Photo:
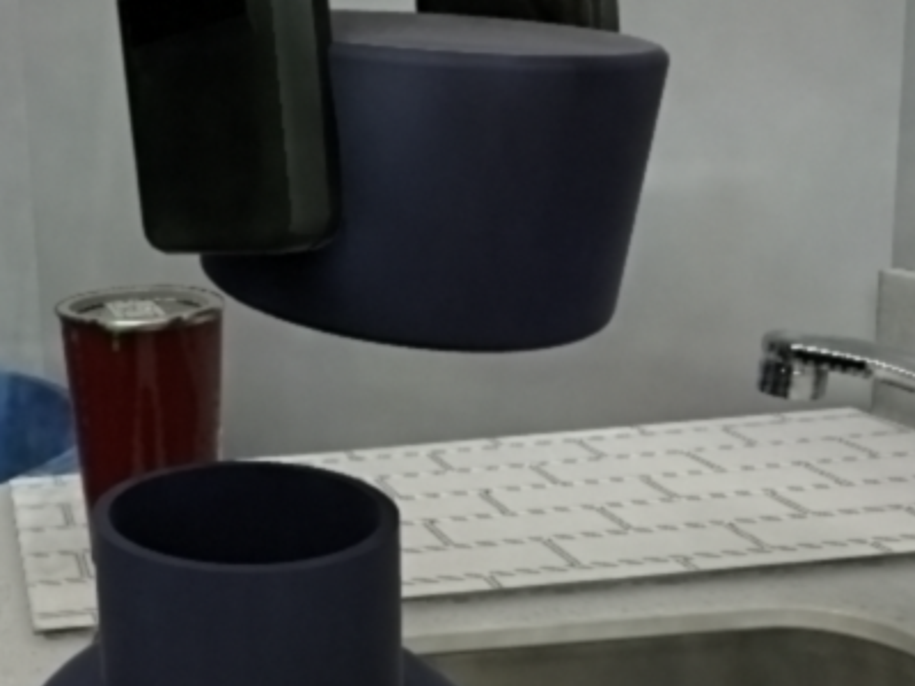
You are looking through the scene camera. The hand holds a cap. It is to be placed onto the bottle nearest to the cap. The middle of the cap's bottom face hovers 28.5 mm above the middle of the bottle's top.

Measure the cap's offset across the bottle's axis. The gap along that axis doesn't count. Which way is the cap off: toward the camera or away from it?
Toward the camera, 5.3 mm.
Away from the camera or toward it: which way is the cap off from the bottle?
toward
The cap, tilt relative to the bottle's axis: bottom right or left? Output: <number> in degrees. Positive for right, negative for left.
-8
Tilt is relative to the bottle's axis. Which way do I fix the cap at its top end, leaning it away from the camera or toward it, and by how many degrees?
Away from the camera, 7°
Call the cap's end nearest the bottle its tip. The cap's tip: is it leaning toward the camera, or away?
away
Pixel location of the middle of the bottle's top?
(241, 509)
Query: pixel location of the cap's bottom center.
(395, 283)
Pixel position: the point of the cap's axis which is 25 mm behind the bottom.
(430, 51)
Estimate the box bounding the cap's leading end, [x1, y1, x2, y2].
[198, 229, 612, 357]
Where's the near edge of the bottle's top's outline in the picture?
(232, 572)
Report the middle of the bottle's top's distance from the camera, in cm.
14.6 cm
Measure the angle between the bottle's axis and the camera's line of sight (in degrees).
69°
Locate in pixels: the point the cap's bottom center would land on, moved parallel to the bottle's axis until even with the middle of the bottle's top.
(399, 530)
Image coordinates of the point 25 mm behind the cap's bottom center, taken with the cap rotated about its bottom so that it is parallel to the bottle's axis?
(391, 50)
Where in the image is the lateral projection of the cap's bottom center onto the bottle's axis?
(231, 279)
